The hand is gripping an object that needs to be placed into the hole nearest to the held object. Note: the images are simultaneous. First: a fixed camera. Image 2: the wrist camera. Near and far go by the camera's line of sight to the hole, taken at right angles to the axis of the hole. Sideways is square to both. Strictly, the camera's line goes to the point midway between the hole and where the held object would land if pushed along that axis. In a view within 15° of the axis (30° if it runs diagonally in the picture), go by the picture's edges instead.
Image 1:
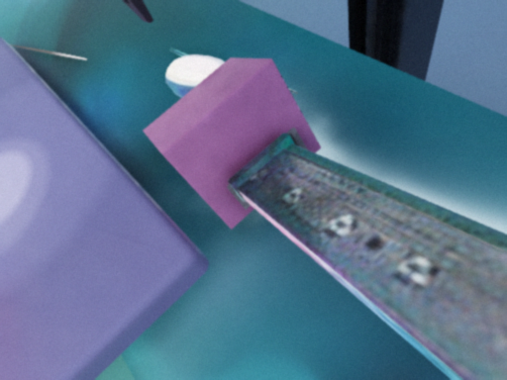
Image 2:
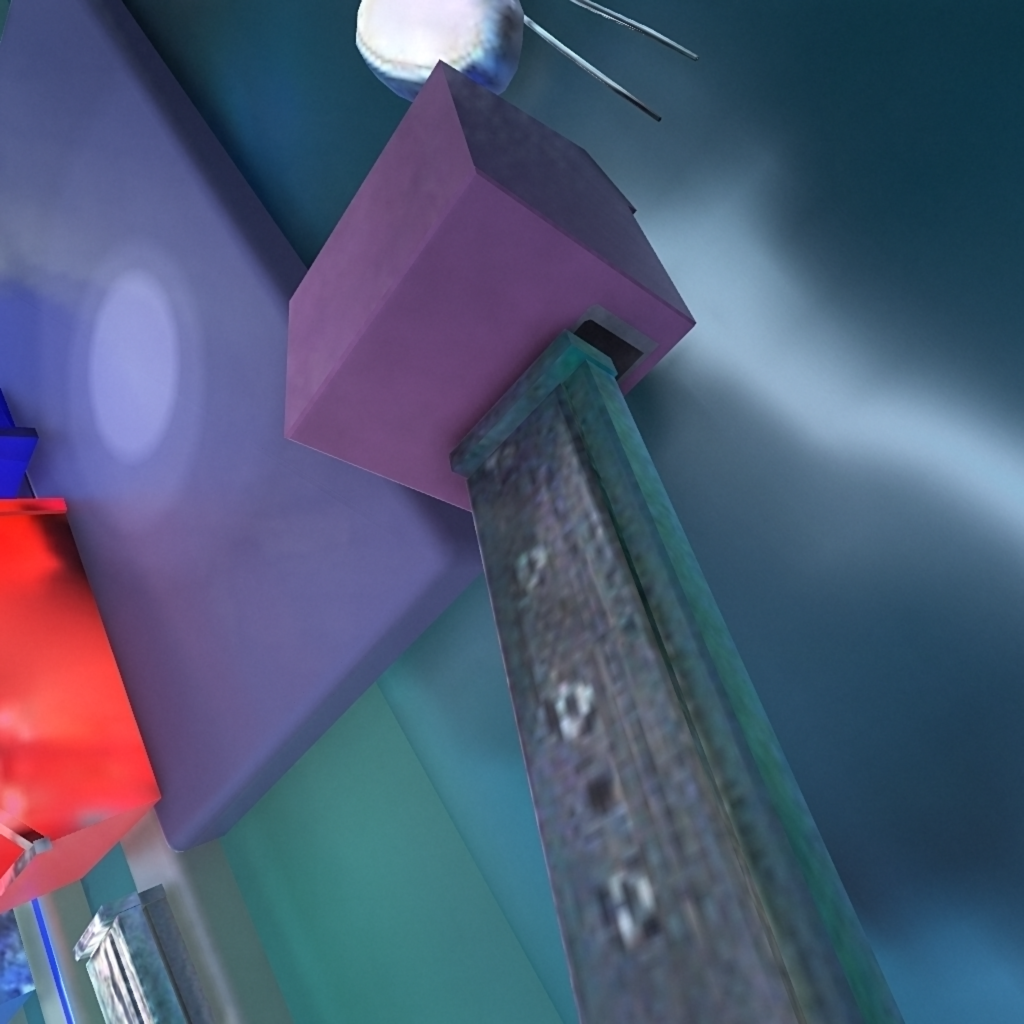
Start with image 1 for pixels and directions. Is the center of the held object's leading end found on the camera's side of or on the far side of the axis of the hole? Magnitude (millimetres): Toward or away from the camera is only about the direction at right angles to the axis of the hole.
6.5 mm to the camera's side
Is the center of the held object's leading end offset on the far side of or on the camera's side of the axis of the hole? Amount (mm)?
6.5 mm to the camera's side
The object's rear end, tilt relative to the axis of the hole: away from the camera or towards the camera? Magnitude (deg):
1° away
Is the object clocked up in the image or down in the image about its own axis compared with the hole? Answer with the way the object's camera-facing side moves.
up
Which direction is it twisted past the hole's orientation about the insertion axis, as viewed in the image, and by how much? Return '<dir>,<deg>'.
clockwise,2
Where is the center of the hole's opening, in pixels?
(269, 168)
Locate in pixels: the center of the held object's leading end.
(261, 165)
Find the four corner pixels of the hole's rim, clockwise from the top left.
(232, 184), (290, 132), (304, 154), (249, 204)
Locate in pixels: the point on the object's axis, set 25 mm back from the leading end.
(286, 180)
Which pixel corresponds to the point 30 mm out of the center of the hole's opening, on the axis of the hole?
(299, 187)
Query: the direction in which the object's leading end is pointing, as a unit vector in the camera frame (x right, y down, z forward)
[-0.45, -0.35, 0.82]
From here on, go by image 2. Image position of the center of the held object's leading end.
(525, 407)
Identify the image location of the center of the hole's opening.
(552, 404)
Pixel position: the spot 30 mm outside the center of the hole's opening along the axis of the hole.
(583, 501)
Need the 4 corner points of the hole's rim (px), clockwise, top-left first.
(587, 317), (644, 353), (522, 477), (467, 452)
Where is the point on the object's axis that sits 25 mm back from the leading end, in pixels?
(550, 488)
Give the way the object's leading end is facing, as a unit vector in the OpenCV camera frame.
[-0.19, -0.73, 0.66]
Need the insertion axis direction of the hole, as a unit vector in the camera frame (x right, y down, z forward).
[-0.17, -0.73, 0.67]
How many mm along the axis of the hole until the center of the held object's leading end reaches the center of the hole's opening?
1.7 mm
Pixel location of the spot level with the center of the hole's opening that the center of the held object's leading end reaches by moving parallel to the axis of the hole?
(524, 402)
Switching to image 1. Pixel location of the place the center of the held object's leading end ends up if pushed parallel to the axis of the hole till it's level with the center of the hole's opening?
(260, 164)
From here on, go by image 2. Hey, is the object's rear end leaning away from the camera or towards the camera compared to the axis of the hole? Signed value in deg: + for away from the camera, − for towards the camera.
1
